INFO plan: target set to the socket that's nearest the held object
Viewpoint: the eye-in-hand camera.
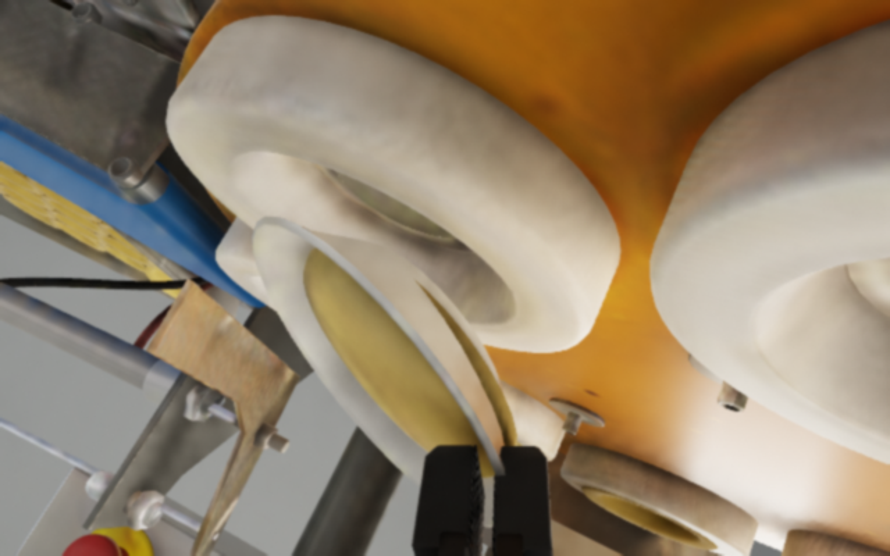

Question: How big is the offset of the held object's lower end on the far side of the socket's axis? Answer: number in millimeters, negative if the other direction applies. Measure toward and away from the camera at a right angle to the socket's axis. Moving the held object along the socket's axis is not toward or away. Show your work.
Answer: Leading end at [422, 335], socket at [374, 249]
Gap along the axis ≈ 15.1 mm
Pushed straight in, it lands at [454, 274]
Its miss has a component of 15.5 px toward the camera
Scale that way ≈ 1.34 px/mm
Offset = 15.5 / 1.34 = 11.6 mm
Final answer: -11.6
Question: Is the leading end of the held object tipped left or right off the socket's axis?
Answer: Right
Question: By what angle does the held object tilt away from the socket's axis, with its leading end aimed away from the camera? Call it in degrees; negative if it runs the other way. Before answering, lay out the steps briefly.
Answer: If it were straight, the held object would be seen about 78° from end-on
It's seen about 70° from end-on
Its back end leans 78 - 70 = 8° toward the camera, so its leading end points away from the camera
Final answer: 8
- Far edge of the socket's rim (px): [363, 284]
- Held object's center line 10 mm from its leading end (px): [386, 365]
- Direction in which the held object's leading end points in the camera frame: [0.71, -0.56, 0.41]
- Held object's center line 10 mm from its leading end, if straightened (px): [400, 378]
